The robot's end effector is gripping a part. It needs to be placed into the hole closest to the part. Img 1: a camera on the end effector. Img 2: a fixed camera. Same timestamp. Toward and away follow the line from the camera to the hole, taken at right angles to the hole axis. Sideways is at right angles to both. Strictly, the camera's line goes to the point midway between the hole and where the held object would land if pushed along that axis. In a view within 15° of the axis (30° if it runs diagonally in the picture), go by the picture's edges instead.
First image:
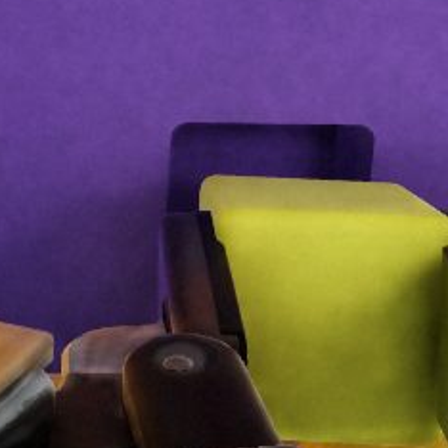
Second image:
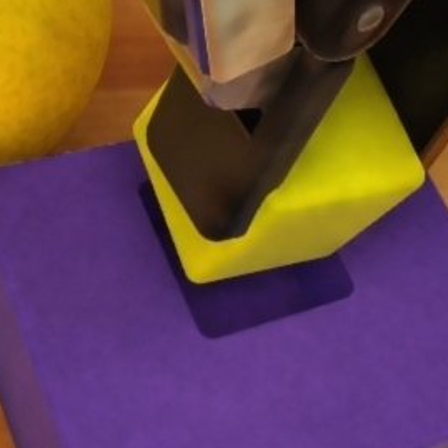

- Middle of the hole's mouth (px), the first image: (266,223)
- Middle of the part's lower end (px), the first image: (295,276)
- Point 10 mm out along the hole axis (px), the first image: (285,245)
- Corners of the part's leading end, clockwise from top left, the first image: (200,173), (404,182), (388,378), (189,368)
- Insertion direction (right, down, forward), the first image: [-0.10, -0.25, 0.96]
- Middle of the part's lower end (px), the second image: (230,193)
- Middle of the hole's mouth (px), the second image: (247,239)
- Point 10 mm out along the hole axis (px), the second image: (266,209)
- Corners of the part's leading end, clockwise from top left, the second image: (126,126), (268,111), (330,257), (186,289)
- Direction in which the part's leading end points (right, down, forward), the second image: [-0.47, 0.44, 0.77]
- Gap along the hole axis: 6.7 mm
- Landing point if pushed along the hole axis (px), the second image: (218,213)
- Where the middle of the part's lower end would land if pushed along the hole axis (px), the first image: (282,261)

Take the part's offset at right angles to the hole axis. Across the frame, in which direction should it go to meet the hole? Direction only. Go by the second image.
right

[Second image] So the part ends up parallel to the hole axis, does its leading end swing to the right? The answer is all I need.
Yes

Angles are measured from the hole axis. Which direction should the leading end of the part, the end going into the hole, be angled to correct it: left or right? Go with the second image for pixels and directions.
right

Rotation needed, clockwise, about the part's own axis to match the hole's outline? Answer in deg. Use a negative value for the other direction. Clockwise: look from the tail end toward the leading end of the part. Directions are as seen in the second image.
0

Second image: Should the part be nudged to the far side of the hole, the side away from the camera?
No

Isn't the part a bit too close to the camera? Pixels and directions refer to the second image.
No

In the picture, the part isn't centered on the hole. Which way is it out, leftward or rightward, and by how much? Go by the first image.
Rightward, 2.7 mm

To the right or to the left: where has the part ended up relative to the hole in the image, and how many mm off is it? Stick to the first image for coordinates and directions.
To the right, 2.7 mm
